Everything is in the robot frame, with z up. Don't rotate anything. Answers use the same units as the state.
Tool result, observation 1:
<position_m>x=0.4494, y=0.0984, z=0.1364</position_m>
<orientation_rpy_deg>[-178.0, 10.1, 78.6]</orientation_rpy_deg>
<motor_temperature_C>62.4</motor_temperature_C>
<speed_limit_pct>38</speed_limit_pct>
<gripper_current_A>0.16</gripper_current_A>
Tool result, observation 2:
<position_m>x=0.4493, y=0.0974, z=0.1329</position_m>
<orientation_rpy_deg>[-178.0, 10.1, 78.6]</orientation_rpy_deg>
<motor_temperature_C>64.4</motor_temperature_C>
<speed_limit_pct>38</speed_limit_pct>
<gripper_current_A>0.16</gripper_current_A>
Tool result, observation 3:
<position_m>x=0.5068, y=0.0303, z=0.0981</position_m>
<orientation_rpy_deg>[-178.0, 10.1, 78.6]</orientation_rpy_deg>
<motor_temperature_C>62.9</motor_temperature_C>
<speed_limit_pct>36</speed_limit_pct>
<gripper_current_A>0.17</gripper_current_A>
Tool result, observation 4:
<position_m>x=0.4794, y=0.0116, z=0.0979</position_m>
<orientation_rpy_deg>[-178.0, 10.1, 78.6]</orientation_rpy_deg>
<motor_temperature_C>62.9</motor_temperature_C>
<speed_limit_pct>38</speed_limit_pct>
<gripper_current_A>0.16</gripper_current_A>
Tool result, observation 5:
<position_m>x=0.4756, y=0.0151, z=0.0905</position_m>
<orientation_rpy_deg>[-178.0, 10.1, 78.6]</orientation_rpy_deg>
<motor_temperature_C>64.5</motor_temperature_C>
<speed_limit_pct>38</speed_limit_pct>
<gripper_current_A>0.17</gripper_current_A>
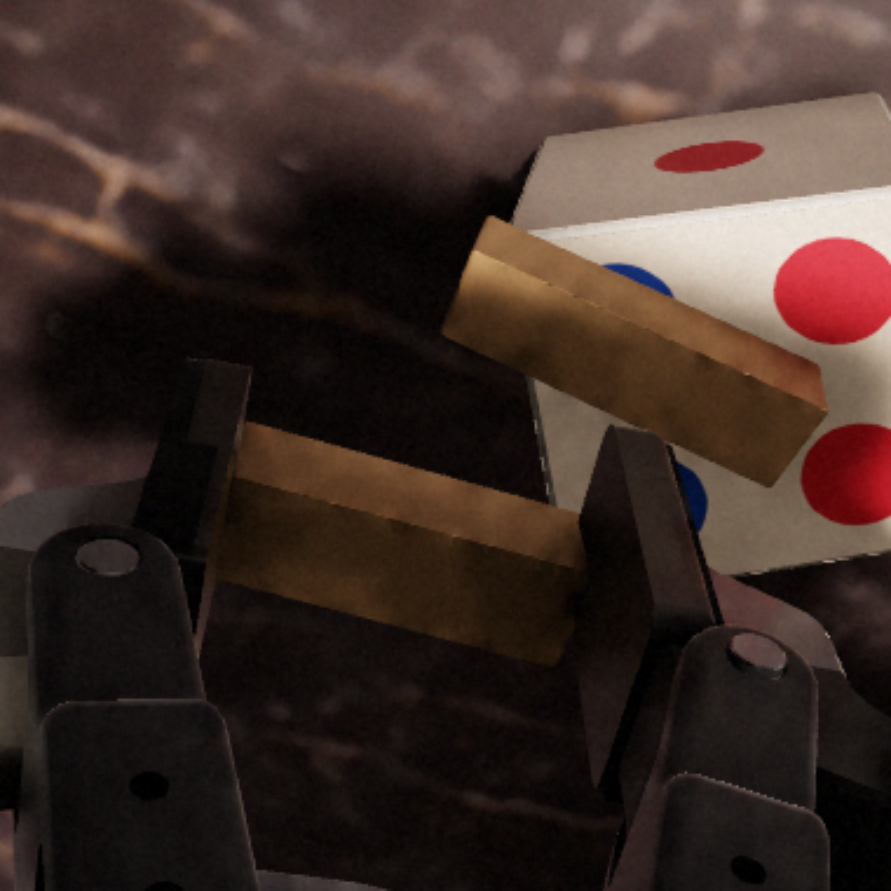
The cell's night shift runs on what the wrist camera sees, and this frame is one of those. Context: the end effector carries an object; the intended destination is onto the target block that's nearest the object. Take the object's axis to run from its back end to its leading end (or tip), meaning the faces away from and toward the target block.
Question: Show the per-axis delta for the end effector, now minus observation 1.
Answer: x=0.0262, y=-0.0833, z=-0.0459
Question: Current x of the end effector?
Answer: 0.4756
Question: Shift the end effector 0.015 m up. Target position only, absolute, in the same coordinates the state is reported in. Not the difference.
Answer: x=0.4756, y=0.0151, z=0.1055
